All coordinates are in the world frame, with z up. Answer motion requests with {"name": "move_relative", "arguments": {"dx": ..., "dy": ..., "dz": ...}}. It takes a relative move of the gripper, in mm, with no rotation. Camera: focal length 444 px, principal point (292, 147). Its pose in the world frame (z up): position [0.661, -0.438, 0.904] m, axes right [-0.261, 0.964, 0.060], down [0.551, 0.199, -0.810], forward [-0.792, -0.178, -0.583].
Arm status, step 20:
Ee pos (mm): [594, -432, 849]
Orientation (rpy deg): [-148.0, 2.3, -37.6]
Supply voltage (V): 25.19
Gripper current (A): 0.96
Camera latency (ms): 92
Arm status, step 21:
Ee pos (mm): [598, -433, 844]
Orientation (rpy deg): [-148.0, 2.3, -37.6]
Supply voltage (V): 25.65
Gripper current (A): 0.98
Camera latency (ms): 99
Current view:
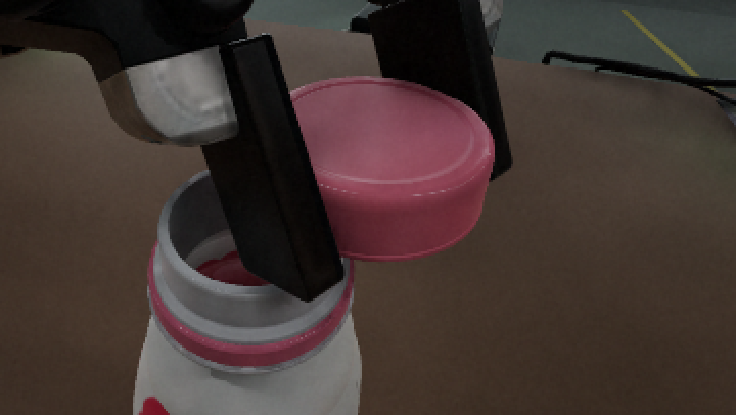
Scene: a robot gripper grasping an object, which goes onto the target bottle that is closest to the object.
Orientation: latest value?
[-148.0, 2.3, -37.6]
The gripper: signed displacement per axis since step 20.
[4, -1, -5]
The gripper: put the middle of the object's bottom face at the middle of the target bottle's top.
{"name": "move_relative", "arguments": {"dx": 10, "dy": -19, "dz": -6}}
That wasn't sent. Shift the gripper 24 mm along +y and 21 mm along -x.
{"name": "move_relative", "arguments": {"dx": -21, "dy": 24, "dz": 0}}
